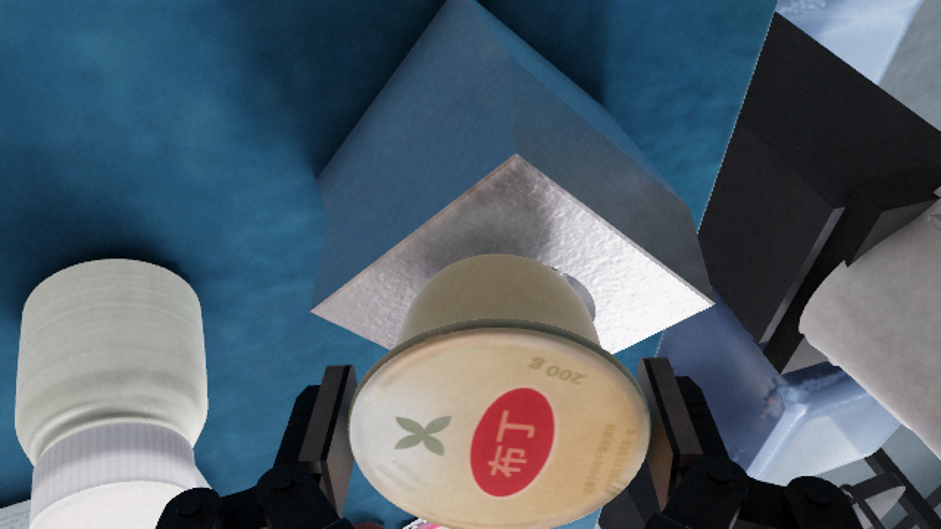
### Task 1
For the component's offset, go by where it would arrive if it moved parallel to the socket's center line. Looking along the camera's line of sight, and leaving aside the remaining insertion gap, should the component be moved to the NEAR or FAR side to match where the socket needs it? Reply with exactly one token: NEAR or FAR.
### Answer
FAR

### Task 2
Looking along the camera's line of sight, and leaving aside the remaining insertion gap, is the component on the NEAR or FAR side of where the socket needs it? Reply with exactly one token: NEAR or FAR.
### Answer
NEAR

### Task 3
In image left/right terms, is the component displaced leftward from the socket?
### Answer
Yes

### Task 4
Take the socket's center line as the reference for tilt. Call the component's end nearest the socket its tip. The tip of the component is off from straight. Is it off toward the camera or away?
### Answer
away
